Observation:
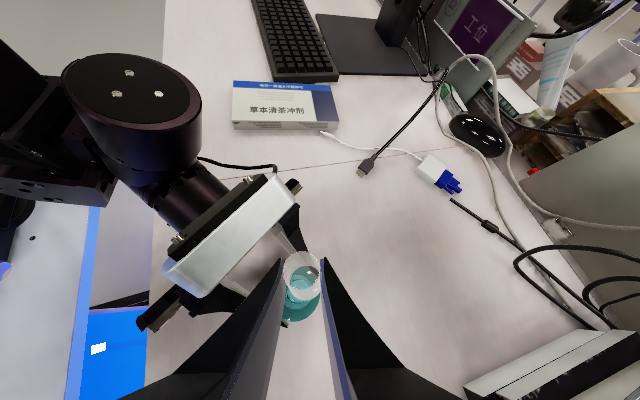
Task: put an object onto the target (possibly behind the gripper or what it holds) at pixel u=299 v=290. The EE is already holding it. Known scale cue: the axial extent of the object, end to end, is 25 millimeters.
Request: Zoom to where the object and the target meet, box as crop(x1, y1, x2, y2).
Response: crop(250, 230, 350, 330)
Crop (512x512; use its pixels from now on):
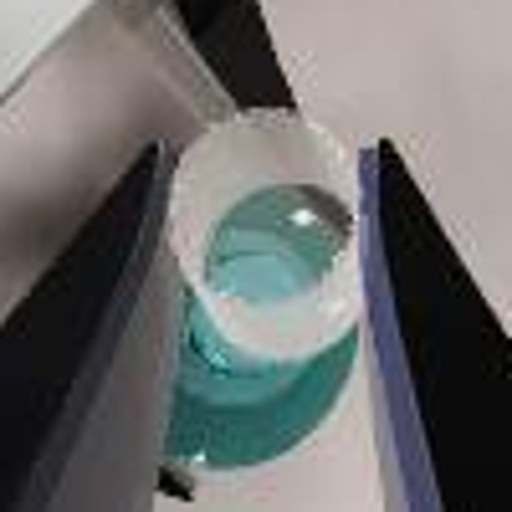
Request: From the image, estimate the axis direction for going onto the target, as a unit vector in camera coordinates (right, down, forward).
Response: [-0.16, 0.43, 0.89]
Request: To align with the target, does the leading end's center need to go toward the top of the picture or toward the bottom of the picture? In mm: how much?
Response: Down, 4.4 mm
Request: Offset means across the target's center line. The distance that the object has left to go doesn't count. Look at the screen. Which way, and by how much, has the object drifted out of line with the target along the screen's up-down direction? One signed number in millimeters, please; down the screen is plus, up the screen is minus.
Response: -4.4 mm
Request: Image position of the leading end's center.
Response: [286, 264]
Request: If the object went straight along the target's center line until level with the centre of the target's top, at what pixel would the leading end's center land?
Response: [268, 276]
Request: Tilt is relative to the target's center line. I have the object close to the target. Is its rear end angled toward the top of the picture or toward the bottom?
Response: Top
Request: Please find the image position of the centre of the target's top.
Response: [252, 310]
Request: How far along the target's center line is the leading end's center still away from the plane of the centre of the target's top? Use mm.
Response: Unclear when looking along the axis: roughly 15 to 32 mm. A side view would settle it.
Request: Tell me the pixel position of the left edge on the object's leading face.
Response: [199, 267]
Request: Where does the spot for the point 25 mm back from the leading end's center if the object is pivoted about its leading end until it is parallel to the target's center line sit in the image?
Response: [311, 248]
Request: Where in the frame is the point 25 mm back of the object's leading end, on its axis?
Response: [263, 201]
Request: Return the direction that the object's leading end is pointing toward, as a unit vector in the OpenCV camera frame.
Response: [0.03, 0.58, 0.81]
